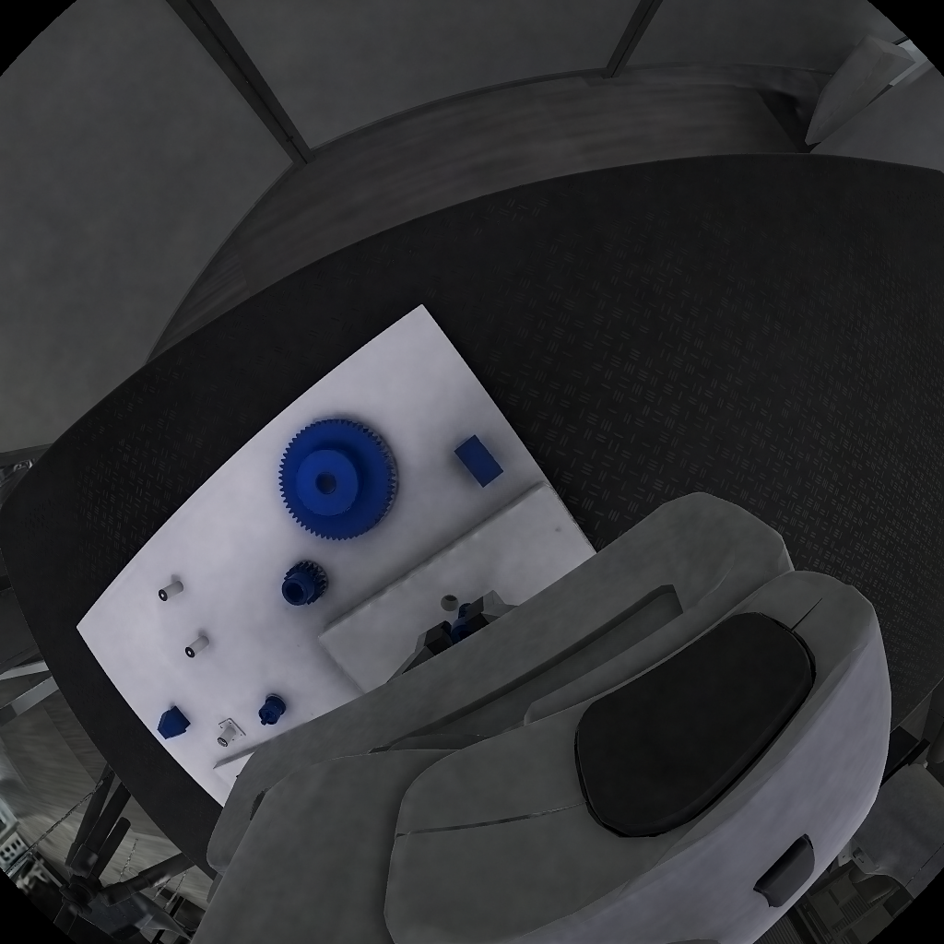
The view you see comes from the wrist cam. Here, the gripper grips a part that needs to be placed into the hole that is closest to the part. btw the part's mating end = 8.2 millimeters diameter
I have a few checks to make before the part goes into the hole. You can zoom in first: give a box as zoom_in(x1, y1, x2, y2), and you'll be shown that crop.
zoom_in(430, 560, 530, 660)
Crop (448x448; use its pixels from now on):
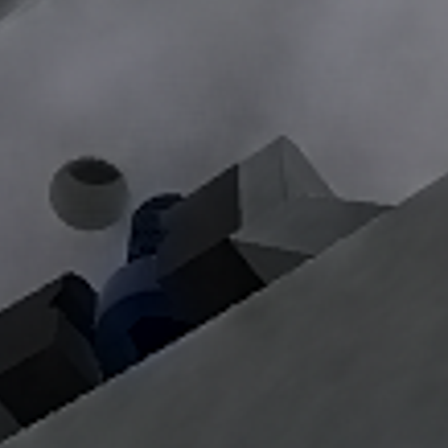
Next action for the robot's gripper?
Move the part 9 mm to the left and 2 mm further from the camera. Then guide it straight in.
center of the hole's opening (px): (89, 195)
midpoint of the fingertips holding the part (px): (164, 284)
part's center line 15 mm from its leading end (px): (164, 287)
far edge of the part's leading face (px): (165, 259)
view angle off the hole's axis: 23°
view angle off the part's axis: 25°
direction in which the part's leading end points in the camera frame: [0.02, -0.11, 0.99]
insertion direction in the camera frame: [0.01, -0.09, 1.00]
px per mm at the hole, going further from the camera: 7.9
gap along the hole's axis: 11 mm
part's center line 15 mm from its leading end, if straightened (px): (165, 285)
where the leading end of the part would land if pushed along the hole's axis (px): (171, 188)
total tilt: 1°
